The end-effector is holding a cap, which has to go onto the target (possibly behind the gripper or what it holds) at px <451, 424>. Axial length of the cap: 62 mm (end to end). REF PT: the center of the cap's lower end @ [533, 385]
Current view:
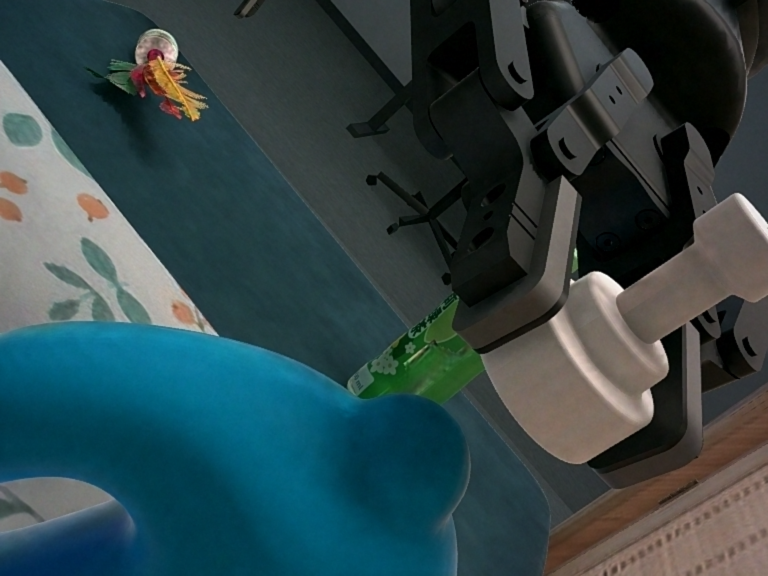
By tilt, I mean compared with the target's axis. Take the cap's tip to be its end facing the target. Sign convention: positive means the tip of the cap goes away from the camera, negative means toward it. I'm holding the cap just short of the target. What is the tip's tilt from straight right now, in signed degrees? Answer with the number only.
6
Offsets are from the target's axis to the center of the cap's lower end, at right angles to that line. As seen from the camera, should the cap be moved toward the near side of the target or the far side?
near
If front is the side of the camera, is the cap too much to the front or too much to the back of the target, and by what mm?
Too much to the back, 1.7 mm.
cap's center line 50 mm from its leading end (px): [753, 242]
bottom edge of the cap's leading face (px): [585, 461]
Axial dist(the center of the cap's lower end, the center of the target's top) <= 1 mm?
no
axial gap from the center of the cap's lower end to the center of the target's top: 18.6 mm
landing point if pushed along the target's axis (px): [464, 436]
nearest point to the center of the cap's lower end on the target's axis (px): [520, 372]
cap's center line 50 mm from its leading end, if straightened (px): [744, 228]
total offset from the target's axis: 3.9 mm
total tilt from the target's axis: 7°
